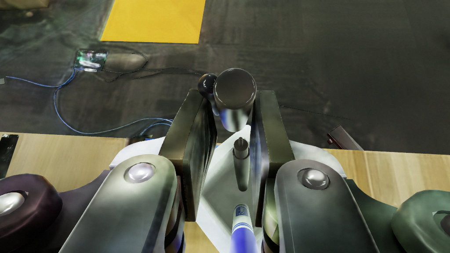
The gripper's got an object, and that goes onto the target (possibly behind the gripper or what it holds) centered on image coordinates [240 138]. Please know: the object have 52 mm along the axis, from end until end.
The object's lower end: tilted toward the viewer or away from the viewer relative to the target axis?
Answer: away

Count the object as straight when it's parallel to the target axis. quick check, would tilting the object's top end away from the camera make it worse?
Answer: no

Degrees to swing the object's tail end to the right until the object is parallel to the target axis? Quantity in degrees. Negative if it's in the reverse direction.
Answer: -1

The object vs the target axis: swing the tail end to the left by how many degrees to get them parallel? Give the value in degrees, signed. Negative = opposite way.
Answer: 1

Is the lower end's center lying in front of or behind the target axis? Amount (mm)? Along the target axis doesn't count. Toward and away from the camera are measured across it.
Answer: behind, 1.7 mm

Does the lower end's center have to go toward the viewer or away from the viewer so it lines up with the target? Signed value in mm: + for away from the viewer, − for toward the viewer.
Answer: -1.7

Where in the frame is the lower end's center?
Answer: (234, 120)

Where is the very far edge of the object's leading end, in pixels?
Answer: (234, 107)

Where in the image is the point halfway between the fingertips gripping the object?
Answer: (234, 118)

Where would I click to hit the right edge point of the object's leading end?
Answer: (246, 120)

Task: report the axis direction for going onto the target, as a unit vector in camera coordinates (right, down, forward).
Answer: [0.05, 0.36, 0.93]

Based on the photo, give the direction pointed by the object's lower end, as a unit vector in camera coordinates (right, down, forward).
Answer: [0.04, 0.13, 0.99]

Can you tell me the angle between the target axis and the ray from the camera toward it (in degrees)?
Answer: 18 degrees

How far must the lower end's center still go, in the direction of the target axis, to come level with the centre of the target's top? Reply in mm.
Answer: 24.5 mm

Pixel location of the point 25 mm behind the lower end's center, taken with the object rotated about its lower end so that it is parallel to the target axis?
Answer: (233, 95)

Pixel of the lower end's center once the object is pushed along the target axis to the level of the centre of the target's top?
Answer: (234, 135)
